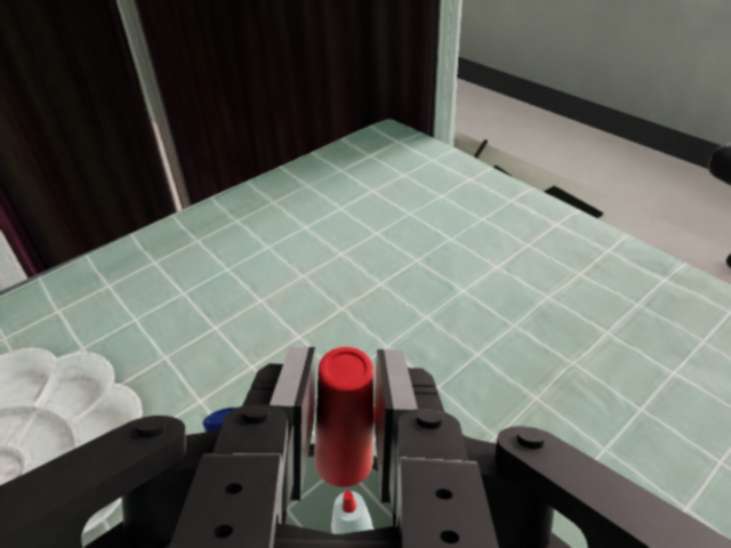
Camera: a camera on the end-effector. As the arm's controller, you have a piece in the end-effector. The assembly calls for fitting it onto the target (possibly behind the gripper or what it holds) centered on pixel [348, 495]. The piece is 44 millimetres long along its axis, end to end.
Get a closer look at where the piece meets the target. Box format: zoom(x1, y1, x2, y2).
zoom(260, 360, 420, 520)
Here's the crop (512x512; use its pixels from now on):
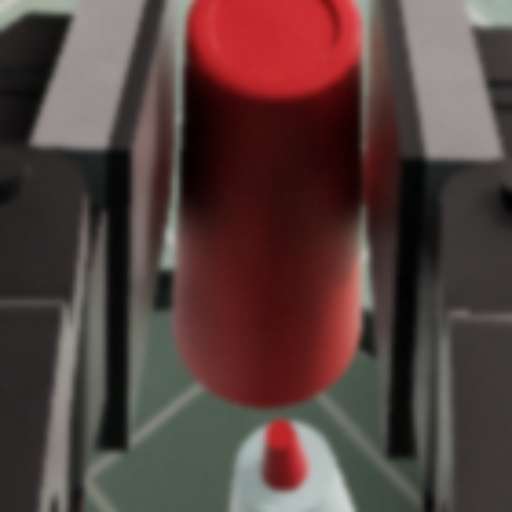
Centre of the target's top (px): (280, 434)
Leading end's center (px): (266, 319)
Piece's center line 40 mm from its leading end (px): (273, 57)
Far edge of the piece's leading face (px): (256, 236)
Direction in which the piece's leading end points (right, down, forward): [-0.04, 0.72, 0.69]
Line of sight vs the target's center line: 28°
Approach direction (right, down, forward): [0.04, 0.74, 0.67]
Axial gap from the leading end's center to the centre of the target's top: 21.1 mm
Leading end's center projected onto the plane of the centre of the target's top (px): (281, 434)
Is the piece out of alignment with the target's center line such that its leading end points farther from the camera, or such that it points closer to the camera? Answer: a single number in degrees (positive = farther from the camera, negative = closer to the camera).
3
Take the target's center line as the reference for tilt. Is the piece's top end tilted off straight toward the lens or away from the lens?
Toward the lens, 3 degrees.
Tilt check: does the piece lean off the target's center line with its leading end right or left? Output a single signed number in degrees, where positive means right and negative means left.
-4
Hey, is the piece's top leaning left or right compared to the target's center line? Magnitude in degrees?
Right, 4°
